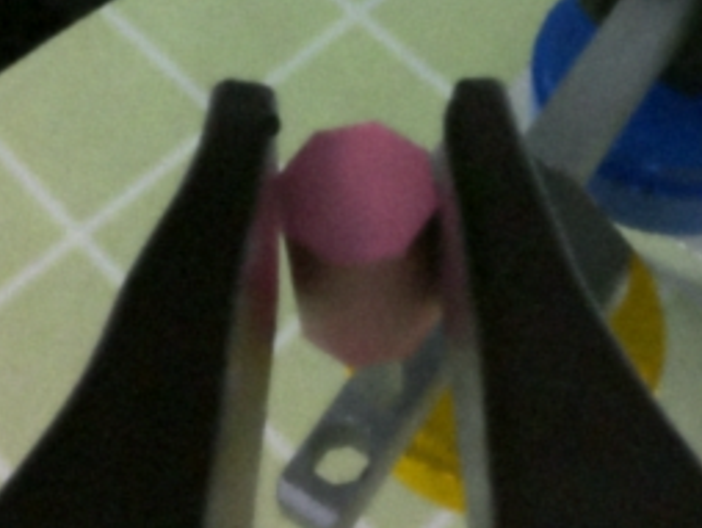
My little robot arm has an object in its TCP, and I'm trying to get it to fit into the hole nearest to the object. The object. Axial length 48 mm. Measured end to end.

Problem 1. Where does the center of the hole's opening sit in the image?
[340, 453]
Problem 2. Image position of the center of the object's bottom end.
[381, 402]
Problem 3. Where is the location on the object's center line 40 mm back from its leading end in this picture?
[361, 232]
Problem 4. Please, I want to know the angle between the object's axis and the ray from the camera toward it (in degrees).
24°
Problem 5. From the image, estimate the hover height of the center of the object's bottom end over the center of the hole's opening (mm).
1.9 mm
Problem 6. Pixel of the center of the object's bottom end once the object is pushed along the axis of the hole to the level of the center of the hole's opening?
[382, 409]
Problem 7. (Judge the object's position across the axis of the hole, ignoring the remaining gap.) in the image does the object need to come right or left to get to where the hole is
left
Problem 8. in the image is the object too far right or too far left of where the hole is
too far right
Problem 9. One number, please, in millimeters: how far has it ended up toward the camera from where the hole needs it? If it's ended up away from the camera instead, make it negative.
-4.5 mm
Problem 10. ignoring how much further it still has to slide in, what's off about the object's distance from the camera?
it's too far
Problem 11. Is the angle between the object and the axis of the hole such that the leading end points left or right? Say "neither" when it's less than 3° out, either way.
neither
